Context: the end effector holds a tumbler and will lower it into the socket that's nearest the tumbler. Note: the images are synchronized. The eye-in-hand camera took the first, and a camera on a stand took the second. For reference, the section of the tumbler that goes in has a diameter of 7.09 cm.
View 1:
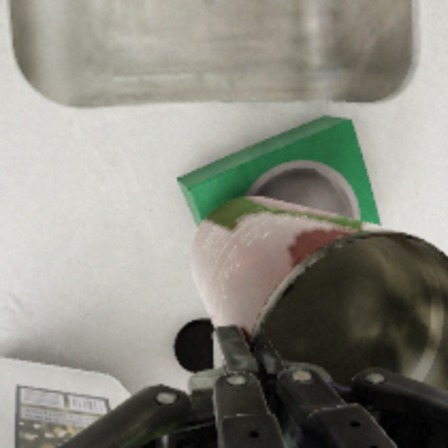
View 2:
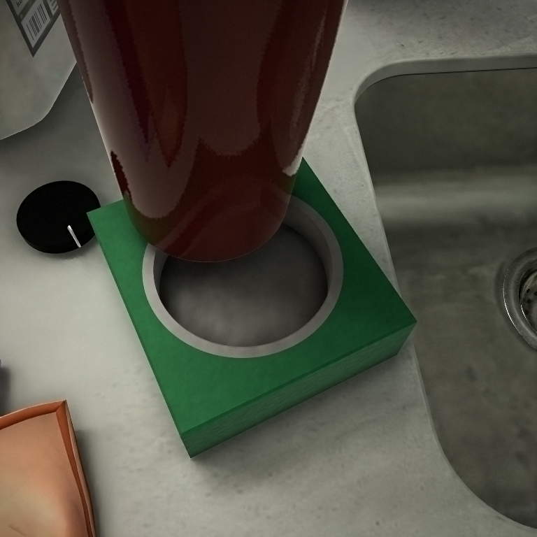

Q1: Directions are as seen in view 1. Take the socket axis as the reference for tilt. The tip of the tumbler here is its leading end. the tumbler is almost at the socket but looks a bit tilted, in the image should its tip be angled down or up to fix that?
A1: its tip should be angled up.

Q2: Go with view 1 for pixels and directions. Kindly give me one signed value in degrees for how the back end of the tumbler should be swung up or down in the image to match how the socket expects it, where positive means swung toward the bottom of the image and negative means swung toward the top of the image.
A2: +3°

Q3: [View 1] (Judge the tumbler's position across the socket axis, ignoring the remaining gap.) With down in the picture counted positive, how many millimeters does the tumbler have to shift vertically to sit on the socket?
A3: -15 mm

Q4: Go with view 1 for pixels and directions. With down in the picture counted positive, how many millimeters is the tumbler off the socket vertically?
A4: 15 mm

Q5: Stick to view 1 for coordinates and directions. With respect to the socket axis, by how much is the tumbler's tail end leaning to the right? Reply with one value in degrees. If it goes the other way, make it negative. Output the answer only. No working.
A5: -1
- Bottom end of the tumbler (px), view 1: (249, 255)
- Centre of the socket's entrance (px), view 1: (300, 229)
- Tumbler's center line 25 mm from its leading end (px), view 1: (262, 267)
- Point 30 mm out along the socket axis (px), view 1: (322, 243)
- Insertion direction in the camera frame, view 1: [-0.13, -0.41, 0.90]
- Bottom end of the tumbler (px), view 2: (207, 196)
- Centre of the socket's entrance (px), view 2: (243, 263)
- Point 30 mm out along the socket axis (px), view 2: (242, 220)
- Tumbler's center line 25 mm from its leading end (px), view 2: (206, 155)
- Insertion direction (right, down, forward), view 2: [-0.03, 0.50, 0.87]
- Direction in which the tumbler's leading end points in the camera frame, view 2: [-0.08, 0.52, 0.85]
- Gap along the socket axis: 3 mm
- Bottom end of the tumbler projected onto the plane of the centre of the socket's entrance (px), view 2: (208, 200)
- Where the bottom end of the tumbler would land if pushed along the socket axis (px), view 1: (247, 253)

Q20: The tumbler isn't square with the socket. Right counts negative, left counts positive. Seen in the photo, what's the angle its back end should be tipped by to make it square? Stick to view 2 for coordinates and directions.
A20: 3°

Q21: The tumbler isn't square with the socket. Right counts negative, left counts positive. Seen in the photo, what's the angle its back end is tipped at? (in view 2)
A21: -3°

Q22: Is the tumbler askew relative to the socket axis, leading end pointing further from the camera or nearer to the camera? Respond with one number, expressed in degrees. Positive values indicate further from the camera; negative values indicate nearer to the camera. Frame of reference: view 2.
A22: -1
